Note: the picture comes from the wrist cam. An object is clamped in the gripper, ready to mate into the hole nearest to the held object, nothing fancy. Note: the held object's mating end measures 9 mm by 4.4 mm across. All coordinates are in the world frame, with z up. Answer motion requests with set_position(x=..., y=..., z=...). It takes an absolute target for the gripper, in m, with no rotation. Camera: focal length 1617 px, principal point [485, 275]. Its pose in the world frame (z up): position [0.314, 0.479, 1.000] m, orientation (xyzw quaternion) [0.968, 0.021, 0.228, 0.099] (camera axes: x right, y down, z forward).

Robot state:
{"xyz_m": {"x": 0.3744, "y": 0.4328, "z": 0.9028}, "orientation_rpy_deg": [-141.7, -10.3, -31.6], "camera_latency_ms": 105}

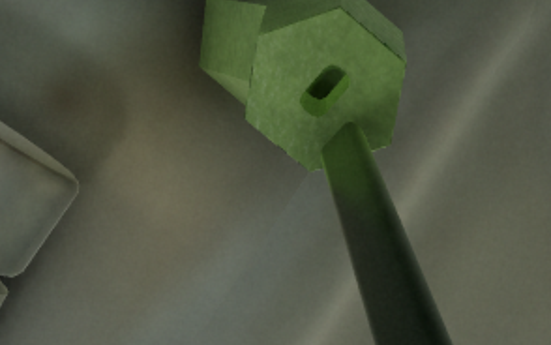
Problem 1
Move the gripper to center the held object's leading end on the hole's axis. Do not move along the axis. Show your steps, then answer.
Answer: Now at {"x": 0.3744, "y": 0.4328, "z": 0.9028}
Move by {"x": -0.0038, "y": 0.0084, "z": -0.0002}
x: 0.3744 - 0.0038 = 0.3706
y: 0.4328 + 0.0084 = 0.4412
z: 0.9028 - 0.0002 = 0.9026
Answer: set_position(x=0.3706, y=0.4412, z=0.9026)
